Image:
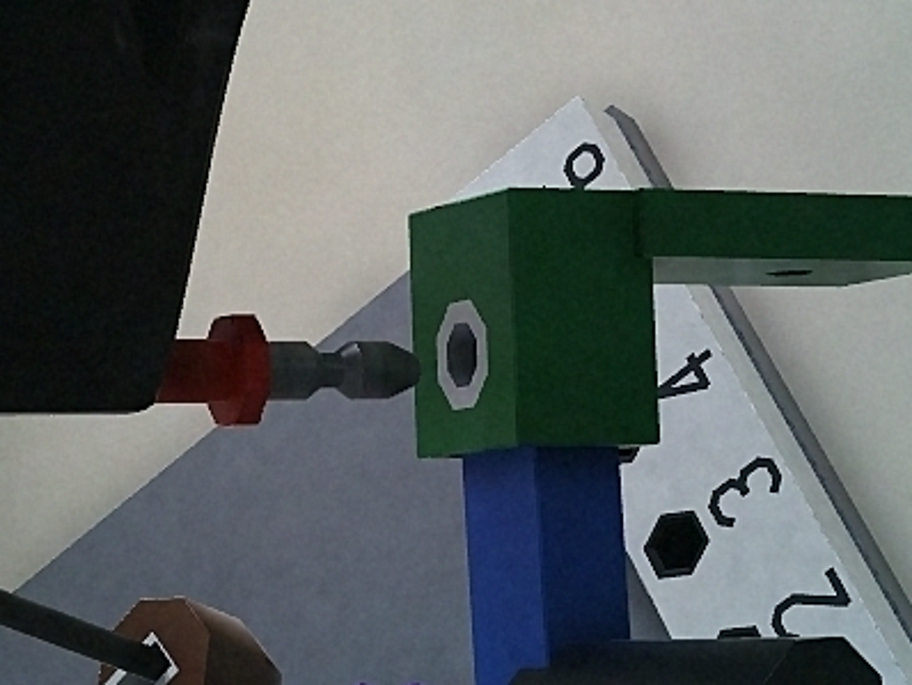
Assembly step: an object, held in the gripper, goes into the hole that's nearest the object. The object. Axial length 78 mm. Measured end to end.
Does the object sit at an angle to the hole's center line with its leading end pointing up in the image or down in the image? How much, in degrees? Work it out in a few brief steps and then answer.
Leading end at (416, 370)
20 mm back along its center line: (236, 370)
If it were straight, that would be at (237, 368)
The difference has a component of 1.9 px down in the image
At about 10.03 px/mm, that's 1.9 / 10.03 = 0.2 mm
Its back end leans asin(0.2 / 20) = 1° that way, so its leading end points up in the image
Answer: 1° up

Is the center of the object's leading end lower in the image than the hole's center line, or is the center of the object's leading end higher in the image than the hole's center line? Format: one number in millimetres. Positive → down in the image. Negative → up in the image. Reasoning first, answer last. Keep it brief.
Leading end at (416, 370), hole at (462, 354)
Gap along the axis ≈ 5.2 mm
Pushed straight in, it lands at (462, 370)
Its miss has a component of 15.7 px down in the image
Scale that way ≈ 9.74 px/mm
Offset = 15.7 / 9.74 = 1.6 mm
Answer: 1.6

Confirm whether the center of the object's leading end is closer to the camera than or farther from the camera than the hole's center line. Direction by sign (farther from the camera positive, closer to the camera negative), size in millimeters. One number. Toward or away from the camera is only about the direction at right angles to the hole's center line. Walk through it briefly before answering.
Leading end at (416, 370), hole at (462, 354)
Gap along the axis ≈ 5.2 mm
Pushed straight in, it lands at (462, 370)
Its miss has a component of 0.4 px farther from the camera
Scale that way ≈ 4.48 px/mm
Offset = 0.4 / 4.48 = 0.1 mm
Answer: 0.1
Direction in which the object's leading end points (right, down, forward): [0.91, 0.02, 0.41]
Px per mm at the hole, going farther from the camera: 4.5
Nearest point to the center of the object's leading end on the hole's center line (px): (417, 354)
